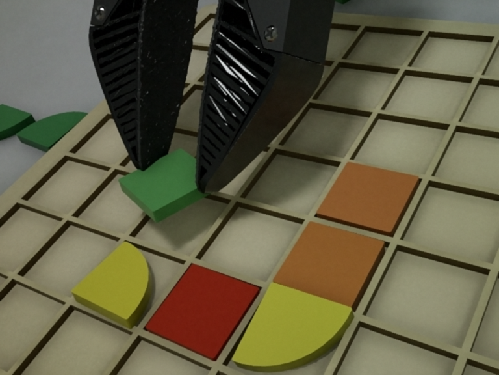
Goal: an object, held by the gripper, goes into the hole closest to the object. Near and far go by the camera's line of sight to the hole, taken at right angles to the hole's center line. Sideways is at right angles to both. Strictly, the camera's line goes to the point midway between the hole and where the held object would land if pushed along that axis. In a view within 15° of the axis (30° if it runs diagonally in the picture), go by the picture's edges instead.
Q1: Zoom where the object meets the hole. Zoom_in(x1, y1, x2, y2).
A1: zoom_in(70, 110, 280, 320)
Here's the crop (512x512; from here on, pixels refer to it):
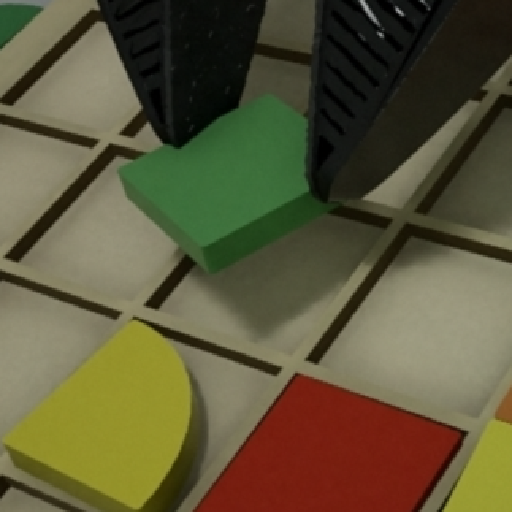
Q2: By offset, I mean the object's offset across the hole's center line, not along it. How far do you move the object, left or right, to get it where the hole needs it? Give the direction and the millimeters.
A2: 1.1 mm left
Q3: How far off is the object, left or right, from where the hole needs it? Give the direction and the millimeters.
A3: 1.1 mm right
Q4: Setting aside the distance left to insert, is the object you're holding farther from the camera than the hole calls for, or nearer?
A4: Farther
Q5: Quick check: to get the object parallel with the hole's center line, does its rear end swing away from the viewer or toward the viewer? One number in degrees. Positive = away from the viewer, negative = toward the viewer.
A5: -5
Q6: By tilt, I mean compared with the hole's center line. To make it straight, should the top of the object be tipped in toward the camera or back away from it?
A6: It should be tipped 5 degrees in toward the camera.
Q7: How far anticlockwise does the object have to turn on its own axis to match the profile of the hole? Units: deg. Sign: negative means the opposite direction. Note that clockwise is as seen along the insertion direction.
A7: 21
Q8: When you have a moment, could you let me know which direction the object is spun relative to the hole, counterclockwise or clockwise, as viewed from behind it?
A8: Clockwise
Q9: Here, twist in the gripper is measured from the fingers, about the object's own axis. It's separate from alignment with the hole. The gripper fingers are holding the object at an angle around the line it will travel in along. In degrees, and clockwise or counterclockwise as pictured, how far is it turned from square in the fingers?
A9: 18 degrees, clockwise
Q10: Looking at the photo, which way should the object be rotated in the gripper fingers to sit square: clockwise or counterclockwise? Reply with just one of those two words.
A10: counterclockwise
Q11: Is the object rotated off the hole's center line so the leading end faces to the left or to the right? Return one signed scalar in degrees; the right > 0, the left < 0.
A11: -7
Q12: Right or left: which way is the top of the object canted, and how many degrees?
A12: Right, 7 degrees
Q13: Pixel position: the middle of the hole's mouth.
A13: [268, 262]
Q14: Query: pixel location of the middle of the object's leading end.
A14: [245, 191]
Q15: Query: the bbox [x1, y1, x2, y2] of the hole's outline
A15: [141, 178, 395, 357]
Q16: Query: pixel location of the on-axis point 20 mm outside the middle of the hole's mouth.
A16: [225, 166]
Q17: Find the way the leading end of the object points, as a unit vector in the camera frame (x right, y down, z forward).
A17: [0.15, 0.80, 0.58]
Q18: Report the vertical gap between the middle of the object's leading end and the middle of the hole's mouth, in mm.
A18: 12.8 mm
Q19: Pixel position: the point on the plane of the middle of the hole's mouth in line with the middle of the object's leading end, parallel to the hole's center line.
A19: [272, 251]
